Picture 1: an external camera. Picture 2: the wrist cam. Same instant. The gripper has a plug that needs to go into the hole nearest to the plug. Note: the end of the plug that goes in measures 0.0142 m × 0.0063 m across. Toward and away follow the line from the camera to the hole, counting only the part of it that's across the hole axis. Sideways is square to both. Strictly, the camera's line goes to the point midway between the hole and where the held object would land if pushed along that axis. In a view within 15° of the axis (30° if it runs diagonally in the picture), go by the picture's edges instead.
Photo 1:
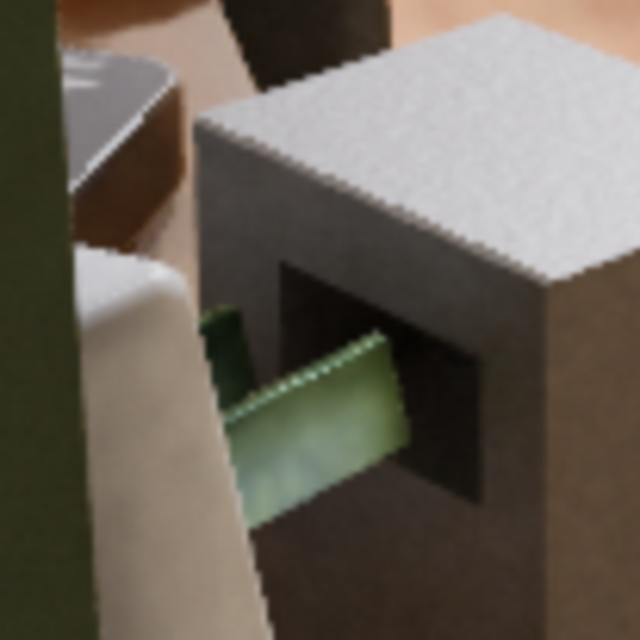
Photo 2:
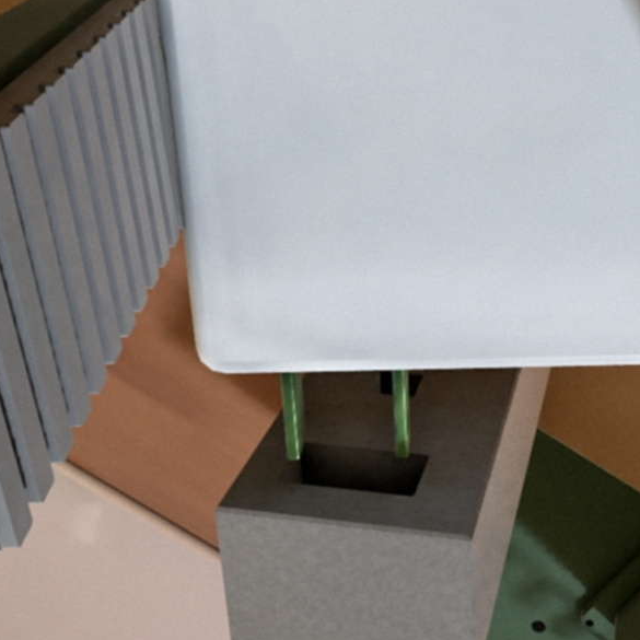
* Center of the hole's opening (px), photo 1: (378, 381)
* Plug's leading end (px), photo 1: (317, 370)
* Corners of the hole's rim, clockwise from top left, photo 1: (279, 259), (481, 358), (481, 509), (282, 402)
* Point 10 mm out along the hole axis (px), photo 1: (242, 434)
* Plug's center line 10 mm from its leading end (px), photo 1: (183, 440)
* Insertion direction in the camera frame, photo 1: [0.81, -0.19, 0.55]
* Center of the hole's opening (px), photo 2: (354, 468)
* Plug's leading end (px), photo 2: (350, 447)
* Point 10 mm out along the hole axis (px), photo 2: (350, 397)
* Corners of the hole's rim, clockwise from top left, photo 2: (299, 441), (430, 455), (413, 496), (275, 481)
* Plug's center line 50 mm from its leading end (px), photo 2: (323, 11)
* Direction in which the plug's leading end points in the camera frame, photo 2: [0.02, 0.93, 0.36]
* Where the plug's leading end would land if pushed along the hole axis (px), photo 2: (351, 477)
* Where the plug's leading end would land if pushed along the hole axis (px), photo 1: (375, 348)
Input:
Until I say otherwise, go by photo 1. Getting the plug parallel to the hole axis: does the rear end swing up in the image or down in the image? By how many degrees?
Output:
Up, 5°
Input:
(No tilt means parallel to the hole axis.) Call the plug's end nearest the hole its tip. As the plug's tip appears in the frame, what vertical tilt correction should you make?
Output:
Tip tilted down
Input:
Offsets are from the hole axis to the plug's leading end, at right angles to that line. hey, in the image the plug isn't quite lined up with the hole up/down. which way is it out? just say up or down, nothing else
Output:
up
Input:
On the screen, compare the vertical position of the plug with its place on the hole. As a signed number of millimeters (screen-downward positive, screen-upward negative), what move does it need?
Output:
+1.8 mm
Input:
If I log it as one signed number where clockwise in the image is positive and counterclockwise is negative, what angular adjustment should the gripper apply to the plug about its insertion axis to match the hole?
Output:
12°
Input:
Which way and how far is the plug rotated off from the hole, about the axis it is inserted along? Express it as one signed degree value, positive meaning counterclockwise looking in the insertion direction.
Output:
+12°
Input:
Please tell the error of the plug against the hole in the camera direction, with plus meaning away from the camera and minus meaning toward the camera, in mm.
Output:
-0.9 mm
